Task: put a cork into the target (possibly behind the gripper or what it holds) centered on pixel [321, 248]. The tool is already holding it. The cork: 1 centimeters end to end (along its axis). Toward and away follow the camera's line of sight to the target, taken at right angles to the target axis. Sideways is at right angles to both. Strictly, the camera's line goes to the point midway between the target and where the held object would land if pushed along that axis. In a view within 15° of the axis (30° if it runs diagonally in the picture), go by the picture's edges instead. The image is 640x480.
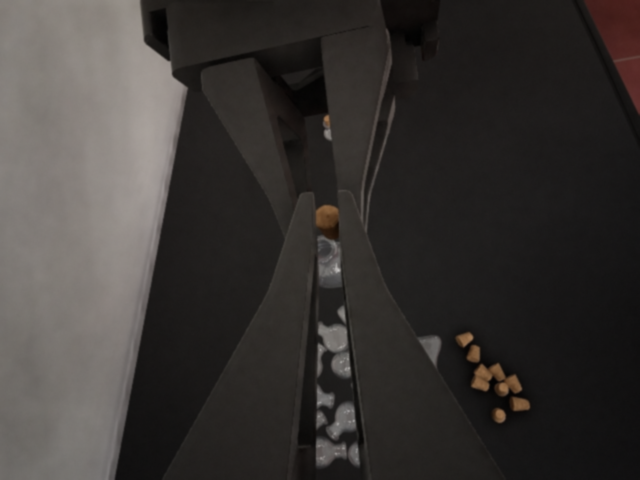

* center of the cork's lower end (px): (333, 232)
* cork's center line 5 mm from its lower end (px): (329, 224)
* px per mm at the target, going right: 2.9
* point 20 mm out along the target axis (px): (306, 219)
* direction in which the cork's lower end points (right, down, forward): [0.23, 0.45, 0.86]
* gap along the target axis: 19.2 mm
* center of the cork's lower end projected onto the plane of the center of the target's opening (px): (345, 259)
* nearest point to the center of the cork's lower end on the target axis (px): (306, 221)
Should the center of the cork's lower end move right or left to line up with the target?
left
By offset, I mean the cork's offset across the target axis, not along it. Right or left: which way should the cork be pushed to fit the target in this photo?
It should be pushed to the left.
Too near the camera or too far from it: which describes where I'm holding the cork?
Too near the camera.
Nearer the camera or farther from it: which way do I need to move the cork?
Farther from it.
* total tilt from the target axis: 0 deg
